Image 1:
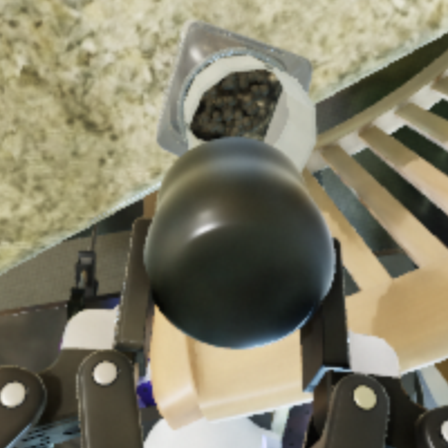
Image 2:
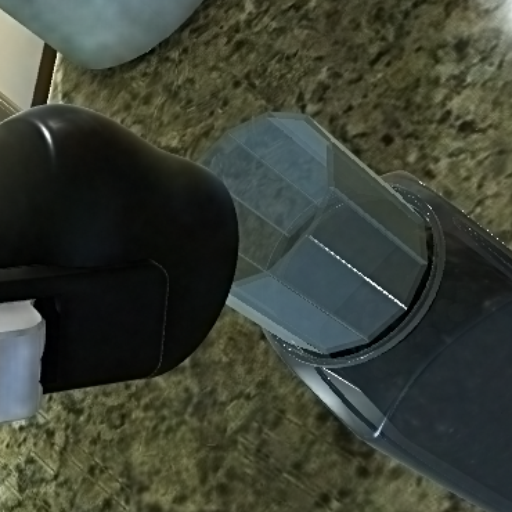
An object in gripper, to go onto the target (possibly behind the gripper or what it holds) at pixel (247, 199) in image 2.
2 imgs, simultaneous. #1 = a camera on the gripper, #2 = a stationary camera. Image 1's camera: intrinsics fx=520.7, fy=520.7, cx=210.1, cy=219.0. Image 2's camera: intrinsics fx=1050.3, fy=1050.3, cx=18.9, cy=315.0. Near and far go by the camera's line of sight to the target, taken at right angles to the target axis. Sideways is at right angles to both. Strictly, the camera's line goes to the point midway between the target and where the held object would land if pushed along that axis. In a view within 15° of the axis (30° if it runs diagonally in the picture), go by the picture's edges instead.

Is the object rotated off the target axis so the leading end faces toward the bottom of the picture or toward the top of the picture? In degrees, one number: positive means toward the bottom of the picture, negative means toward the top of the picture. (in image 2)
-10
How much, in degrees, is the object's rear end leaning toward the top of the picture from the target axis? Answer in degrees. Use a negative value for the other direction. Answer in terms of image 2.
-10
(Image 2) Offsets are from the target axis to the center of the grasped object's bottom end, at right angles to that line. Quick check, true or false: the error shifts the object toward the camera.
False
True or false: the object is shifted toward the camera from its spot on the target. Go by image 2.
False
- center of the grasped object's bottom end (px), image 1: [232, 208]
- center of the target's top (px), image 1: [251, 132]
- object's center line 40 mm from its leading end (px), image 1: [241, 290]
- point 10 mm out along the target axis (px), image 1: [256, 140]
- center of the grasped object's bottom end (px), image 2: [154, 269]
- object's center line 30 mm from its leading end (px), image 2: [38, 228]
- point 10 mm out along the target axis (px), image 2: [217, 177]
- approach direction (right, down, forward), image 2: [0.72, 0.37, 0.59]
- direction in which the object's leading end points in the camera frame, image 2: [0.81, 0.24, 0.54]
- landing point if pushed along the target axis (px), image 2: [177, 283]
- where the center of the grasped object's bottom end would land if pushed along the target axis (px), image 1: [230, 200]
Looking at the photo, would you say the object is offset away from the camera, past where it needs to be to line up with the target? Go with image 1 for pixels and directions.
Yes
